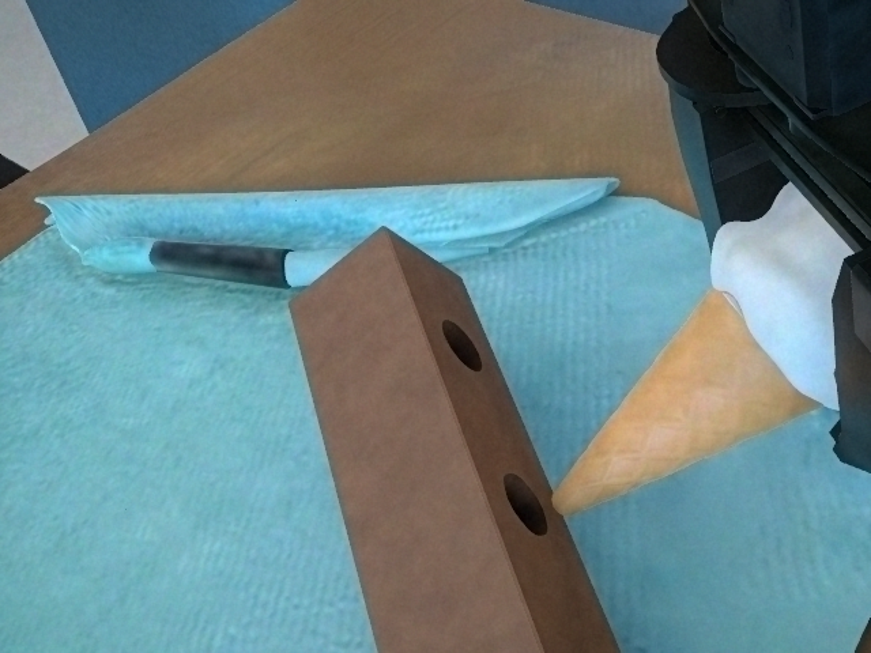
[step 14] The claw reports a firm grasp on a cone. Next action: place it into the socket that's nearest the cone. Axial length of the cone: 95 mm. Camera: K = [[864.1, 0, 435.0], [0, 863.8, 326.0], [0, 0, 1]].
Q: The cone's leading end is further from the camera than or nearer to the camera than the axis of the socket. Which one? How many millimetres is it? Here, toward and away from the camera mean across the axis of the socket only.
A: Further, 6.5 mm
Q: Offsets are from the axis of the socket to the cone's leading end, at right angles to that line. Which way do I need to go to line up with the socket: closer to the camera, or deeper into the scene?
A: Closer to the camera.
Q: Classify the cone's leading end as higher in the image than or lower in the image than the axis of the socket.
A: Lower
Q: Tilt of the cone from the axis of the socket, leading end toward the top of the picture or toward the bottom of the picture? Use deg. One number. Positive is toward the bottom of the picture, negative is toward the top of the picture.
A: 6
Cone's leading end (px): (556, 509)
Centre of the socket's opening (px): (525, 504)
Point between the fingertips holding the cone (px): (846, 330)
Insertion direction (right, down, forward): [-0.75, 0.56, 0.35]
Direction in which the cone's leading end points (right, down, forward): [-0.70, 0.64, 0.31]
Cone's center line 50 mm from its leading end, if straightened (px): (773, 378)
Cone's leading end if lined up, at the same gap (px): (536, 497)
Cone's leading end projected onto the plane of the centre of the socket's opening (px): (546, 515)
